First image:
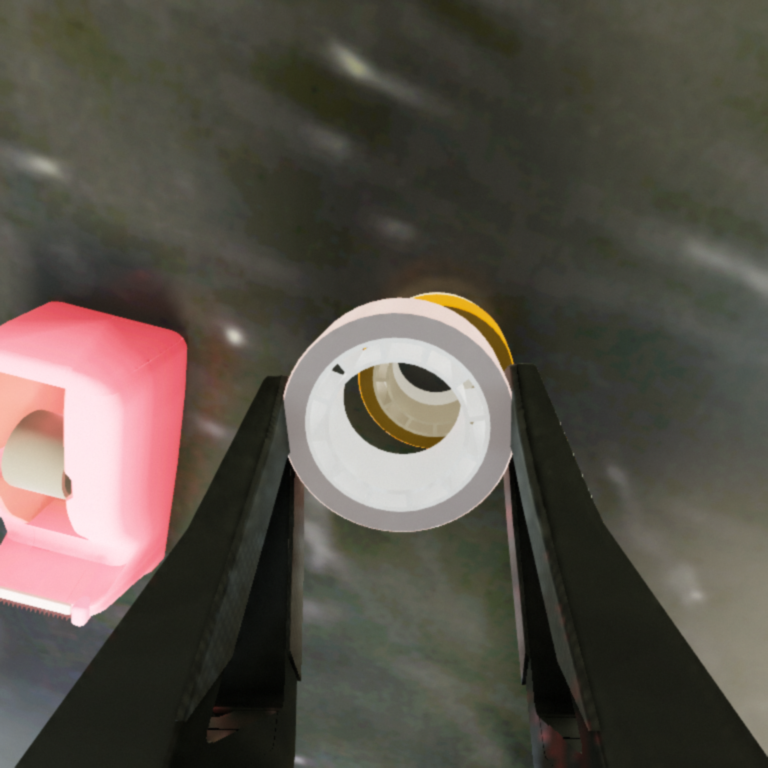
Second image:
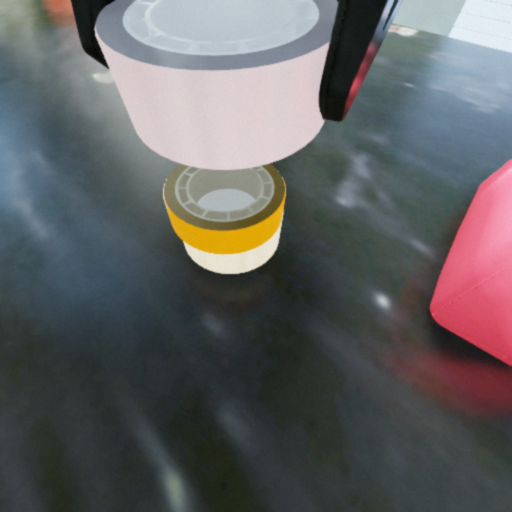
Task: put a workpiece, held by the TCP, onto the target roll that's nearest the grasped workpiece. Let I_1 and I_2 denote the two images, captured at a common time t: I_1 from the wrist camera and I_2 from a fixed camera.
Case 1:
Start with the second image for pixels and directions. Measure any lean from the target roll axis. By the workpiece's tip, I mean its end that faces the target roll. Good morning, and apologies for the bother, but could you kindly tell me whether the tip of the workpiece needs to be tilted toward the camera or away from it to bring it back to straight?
Toward

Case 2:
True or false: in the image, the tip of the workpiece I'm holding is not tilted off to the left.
True

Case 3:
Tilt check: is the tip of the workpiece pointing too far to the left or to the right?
right

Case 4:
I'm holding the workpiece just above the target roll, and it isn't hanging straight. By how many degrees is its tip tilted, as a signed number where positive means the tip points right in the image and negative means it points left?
3°

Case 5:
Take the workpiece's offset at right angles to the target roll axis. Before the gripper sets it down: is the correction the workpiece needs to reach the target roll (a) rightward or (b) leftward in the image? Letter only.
b

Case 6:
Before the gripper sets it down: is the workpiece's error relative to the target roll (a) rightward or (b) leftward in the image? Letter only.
a

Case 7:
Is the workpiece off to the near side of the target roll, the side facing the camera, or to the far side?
near

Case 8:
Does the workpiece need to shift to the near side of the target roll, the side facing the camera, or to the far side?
far
